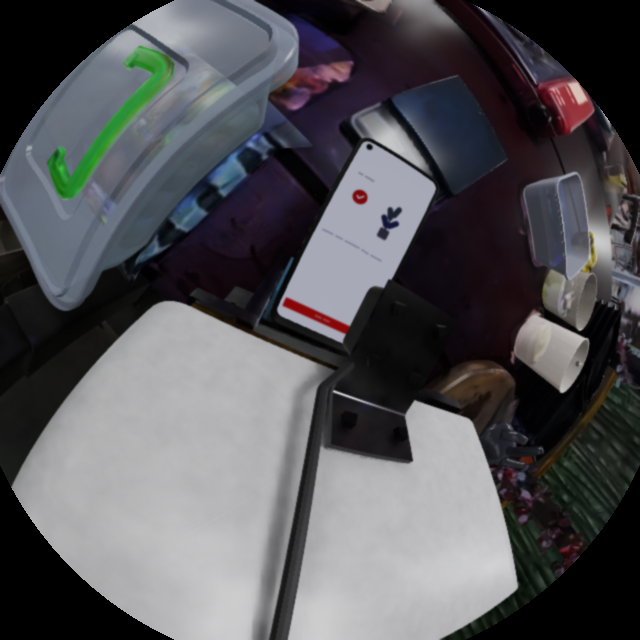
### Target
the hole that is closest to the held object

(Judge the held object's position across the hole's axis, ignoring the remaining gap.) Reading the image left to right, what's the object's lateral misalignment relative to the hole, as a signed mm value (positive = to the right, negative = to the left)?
+20.7 mm

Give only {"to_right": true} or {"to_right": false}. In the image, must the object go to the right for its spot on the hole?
{"to_right": false}

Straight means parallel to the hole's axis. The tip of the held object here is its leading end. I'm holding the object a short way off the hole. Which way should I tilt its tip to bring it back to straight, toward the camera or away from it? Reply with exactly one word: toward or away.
away

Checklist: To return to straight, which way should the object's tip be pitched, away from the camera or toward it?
The tip should be pitched 2° away from the camera.

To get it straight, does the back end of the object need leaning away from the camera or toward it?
Toward the camera

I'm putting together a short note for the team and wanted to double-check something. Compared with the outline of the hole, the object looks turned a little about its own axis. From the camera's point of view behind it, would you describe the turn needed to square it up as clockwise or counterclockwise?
Counterclockwise

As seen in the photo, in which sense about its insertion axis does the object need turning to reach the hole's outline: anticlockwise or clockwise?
anticlockwise

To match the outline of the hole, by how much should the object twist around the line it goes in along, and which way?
Anticlockwise, 4°.

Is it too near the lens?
Yes

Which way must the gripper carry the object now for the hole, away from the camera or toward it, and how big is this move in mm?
Away from the camera, 5.3 mm.

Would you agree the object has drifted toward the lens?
Yes
